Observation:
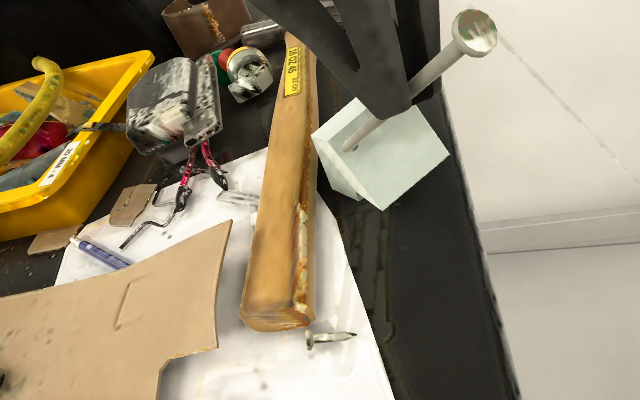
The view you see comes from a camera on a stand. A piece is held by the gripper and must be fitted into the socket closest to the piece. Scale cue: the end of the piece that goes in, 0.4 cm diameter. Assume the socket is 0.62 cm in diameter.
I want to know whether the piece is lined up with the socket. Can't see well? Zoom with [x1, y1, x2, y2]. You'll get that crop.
[290, 110, 390, 210]
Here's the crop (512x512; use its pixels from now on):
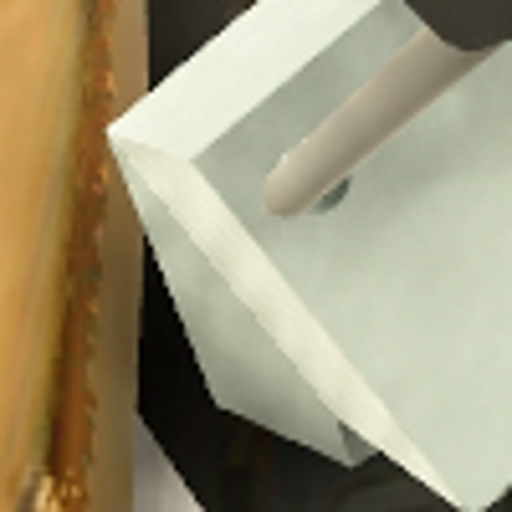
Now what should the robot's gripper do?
Tilt the piece's back end 6 degrees to the left and 20 degrees toward the bottom of the picture, pivoting on its leading end. Shift the piece 4 mm to the right and 3 mm toward the top of the picture. Then push it straight in.
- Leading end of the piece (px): (267, 210)
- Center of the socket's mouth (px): (314, 175)
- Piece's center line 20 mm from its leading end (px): (353, 133)
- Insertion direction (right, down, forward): [-0.16, -0.21, 0.96]
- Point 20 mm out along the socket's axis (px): (382, 195)
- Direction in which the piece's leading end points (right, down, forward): [-0.25, 0.15, 0.96]
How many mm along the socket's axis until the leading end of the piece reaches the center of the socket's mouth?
Unclear from nearly end-on: about 0 to 13 mm. A side view would help.
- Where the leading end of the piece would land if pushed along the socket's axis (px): (265, 209)
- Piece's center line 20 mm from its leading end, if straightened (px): (329, 235)
